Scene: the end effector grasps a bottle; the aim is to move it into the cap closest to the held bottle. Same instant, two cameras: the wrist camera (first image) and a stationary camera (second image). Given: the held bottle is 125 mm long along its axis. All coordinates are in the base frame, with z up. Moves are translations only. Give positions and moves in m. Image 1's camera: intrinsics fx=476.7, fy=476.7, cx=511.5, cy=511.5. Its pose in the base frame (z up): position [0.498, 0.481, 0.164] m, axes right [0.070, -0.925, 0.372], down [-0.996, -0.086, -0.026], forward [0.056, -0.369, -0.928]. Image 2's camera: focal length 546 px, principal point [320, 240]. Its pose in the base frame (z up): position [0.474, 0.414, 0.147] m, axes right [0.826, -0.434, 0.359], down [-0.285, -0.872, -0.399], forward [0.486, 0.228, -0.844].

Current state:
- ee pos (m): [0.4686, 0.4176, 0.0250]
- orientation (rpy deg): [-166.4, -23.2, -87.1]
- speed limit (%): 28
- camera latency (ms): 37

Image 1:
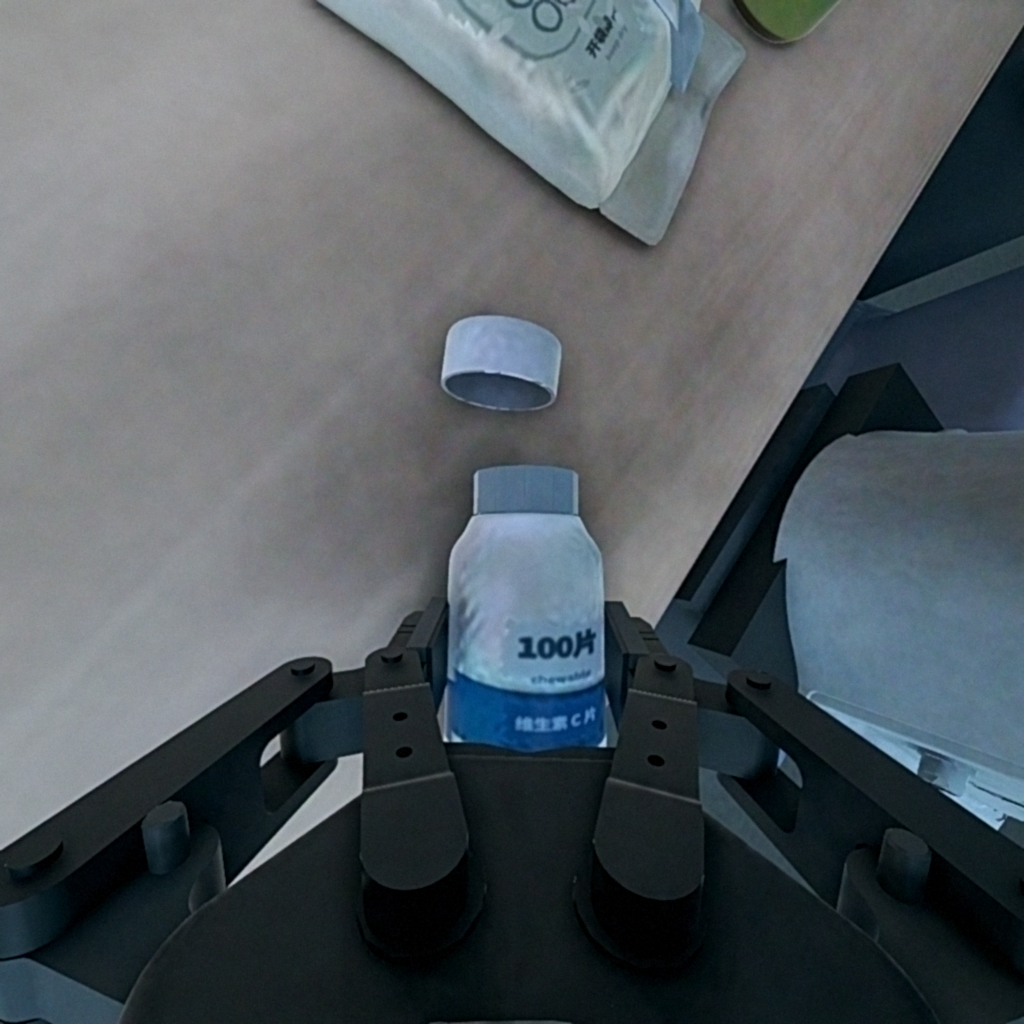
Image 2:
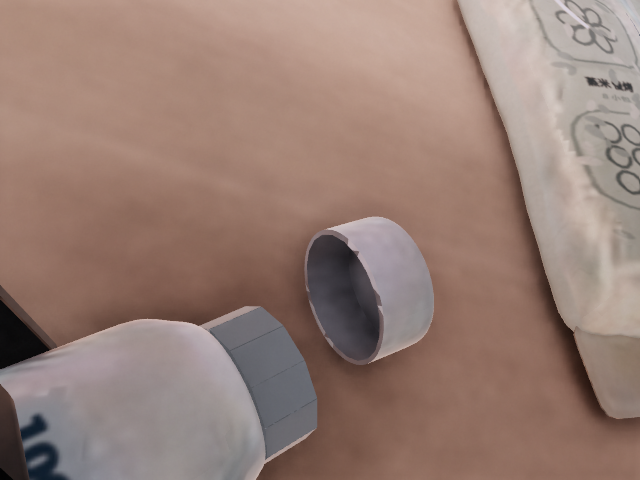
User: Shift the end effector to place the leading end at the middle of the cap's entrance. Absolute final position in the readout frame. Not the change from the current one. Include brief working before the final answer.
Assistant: Now at [0.4686, 0.4176, 0.0250]
Move by [0.0259, 0.0105, -0.0029]
x: 0.4686 + 0.0259 = 0.4945
y: 0.4176 + 0.0105 = 0.4281
z: 0.0250 - 0.0029 = 0.0221
So: [0.4945, 0.4281, 0.0221]
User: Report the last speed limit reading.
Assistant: 28%
